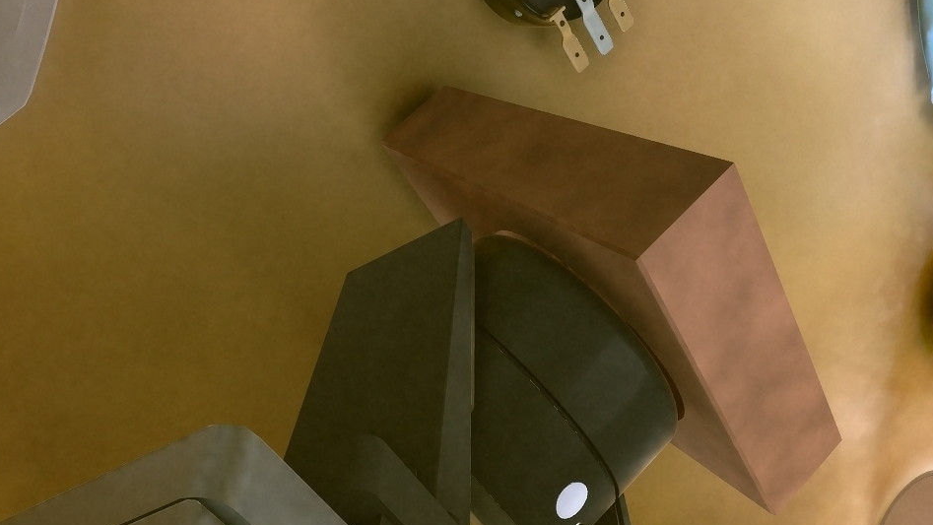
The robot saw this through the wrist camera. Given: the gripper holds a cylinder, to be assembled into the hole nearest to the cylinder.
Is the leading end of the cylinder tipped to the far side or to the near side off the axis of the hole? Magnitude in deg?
far side, 3°

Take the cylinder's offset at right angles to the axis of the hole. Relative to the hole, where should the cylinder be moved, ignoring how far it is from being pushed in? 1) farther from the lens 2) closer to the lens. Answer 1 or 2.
1

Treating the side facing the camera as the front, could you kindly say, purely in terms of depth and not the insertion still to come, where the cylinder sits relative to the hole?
In front of it

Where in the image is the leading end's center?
[578, 330]

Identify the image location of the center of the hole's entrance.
[582, 326]

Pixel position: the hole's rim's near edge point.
[608, 301]

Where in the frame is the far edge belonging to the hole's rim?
[564, 345]

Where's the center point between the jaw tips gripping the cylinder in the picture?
[490, 370]

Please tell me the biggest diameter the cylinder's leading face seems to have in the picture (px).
267 px

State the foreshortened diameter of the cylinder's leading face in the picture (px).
75 px

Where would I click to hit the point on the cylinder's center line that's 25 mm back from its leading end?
[491, 415]

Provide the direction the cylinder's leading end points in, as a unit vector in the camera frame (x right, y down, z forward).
[0.71, -0.65, 0.26]

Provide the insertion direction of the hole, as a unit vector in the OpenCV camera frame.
[0.71, -0.67, 0.21]

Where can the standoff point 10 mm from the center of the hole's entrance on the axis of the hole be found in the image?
[551, 358]

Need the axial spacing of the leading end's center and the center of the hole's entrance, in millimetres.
3.6 mm

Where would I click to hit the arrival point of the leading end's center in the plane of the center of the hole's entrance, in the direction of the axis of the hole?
[590, 318]
